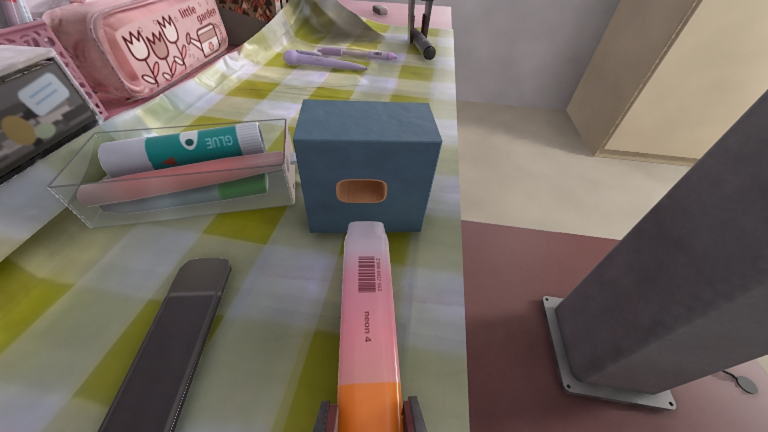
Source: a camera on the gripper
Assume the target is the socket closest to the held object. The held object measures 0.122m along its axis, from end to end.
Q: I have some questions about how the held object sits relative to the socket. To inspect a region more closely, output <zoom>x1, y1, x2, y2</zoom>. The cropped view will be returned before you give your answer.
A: <zoom>200, 170, 460, 430</zoom>
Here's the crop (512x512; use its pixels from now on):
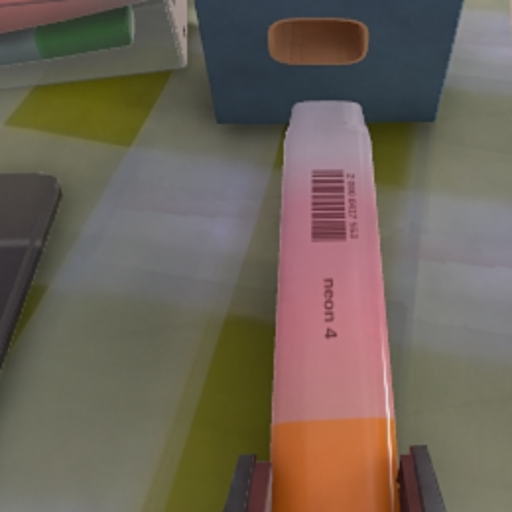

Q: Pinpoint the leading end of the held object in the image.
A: (326, 111)

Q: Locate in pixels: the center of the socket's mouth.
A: (318, 42)

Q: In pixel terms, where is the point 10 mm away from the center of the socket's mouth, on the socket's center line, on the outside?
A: (319, 63)

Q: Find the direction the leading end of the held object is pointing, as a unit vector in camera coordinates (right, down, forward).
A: [-0.06, -0.76, 0.65]

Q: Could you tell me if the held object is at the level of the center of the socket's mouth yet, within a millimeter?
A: No

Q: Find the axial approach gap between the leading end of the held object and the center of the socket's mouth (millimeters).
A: 28.7

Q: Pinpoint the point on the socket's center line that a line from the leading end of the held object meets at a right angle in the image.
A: (319, 105)

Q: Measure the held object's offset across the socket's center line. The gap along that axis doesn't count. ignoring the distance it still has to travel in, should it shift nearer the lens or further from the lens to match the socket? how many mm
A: nearer the lens, 2.8 mm

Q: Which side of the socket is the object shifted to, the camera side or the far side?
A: The far side, 2.8 mm.

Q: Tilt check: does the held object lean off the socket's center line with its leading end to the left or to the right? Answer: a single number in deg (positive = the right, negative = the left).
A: 0

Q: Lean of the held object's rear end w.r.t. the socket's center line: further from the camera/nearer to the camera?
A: Further
